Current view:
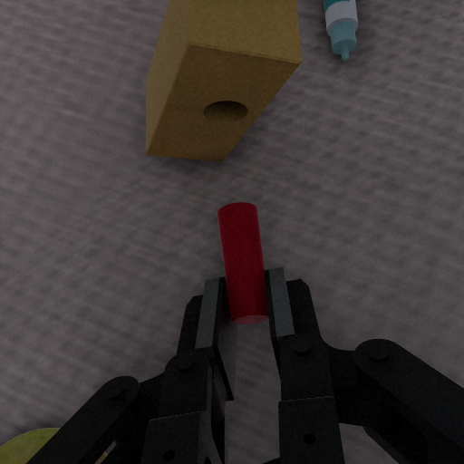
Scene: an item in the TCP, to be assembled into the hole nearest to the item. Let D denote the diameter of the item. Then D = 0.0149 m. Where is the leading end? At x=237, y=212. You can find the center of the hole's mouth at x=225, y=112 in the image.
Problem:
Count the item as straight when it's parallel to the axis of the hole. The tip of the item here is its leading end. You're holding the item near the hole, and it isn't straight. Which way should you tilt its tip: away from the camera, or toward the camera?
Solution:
toward
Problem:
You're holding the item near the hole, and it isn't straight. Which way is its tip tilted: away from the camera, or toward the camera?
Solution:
away
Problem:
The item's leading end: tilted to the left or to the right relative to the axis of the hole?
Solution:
left
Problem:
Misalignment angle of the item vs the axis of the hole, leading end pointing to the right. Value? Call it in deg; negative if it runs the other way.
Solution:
-4
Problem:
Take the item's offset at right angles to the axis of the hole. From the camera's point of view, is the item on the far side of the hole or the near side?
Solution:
The far side
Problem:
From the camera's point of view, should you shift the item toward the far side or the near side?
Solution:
The near side
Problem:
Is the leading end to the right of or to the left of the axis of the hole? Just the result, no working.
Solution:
right
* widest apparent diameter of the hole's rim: 45 px
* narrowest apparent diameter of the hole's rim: 22 px
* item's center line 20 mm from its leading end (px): x=243, y=262
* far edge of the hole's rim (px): x=226, y=122
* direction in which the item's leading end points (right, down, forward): [-0.11, -0.90, 0.42]
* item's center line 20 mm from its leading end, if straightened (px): x=239, y=265
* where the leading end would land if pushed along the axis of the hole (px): x=233, y=120
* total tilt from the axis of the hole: 12°
